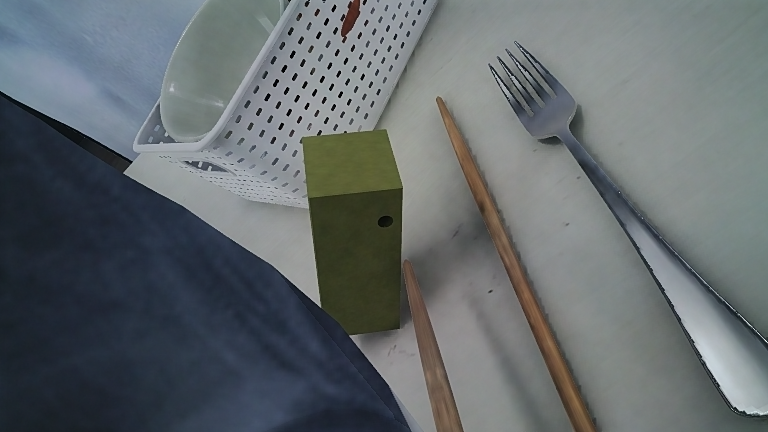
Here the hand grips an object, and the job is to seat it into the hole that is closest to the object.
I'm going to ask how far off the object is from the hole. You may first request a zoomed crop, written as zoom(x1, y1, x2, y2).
zoom(330, 190, 470, 330)
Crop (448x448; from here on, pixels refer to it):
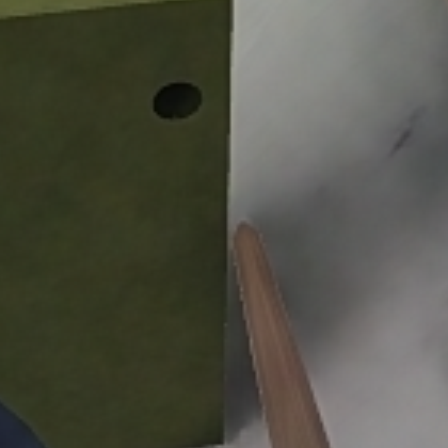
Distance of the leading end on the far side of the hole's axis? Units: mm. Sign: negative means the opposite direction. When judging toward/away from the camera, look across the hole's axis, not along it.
18.8
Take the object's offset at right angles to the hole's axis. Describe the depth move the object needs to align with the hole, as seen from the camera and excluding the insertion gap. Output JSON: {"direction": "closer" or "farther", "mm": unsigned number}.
{"direction": "closer", "mm": 18.8}
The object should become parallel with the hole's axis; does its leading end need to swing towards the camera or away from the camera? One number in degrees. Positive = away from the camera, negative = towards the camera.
-12.3
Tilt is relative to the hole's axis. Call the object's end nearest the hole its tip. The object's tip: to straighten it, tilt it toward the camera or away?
Toward, by 12.3°.
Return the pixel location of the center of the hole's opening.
[177, 101]
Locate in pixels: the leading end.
[242, 226]
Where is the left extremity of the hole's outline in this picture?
[152, 107]
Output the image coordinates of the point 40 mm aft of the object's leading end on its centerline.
[298, 438]
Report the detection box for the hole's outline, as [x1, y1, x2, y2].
[152, 82, 202, 119]
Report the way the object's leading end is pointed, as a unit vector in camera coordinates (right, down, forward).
[-0.11, -0.50, 0.86]
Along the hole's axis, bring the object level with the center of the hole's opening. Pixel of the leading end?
[235, 197]
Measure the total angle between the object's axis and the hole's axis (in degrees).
12.3°
